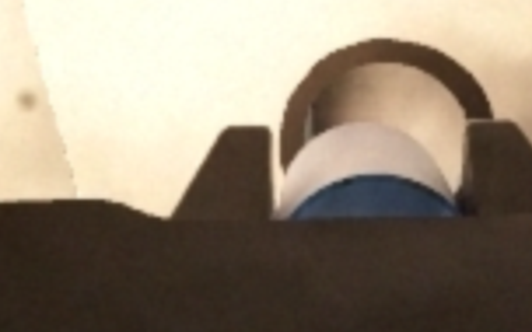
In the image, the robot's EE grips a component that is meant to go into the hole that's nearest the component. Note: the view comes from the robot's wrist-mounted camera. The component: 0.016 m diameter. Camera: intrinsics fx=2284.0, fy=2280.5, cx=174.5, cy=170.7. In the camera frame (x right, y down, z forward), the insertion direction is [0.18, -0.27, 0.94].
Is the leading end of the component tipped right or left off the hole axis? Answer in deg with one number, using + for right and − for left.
-3

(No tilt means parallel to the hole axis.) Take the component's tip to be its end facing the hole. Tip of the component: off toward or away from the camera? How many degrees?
Away, 12°

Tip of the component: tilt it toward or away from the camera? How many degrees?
Toward, 12°
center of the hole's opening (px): (386, 145)
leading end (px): (364, 206)
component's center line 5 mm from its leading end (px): (365, 212)
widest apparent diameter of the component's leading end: 170 px
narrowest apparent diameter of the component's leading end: 166 px
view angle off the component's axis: 7°
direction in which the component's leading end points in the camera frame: [0.06, -0.10, 0.99]
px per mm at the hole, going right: 9.9
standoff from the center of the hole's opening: 0.0158 m
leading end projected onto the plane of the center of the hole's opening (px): (380, 161)
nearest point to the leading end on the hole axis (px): (370, 188)
